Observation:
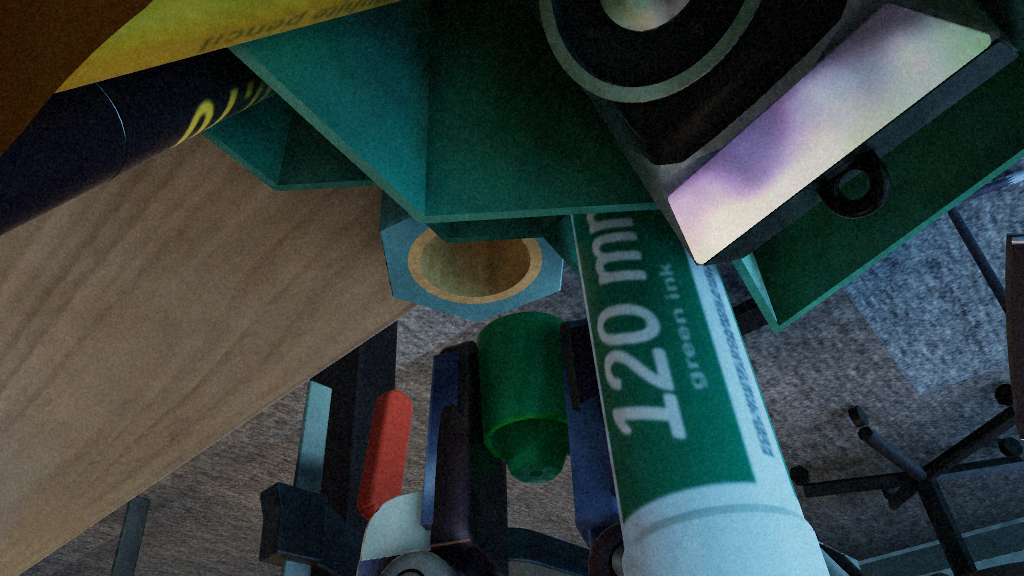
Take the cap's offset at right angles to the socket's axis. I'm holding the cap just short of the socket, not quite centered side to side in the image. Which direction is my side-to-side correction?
Leftward.
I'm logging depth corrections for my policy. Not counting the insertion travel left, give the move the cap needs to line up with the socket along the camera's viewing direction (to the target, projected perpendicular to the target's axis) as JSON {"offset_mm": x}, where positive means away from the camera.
{"offset_mm": -8}
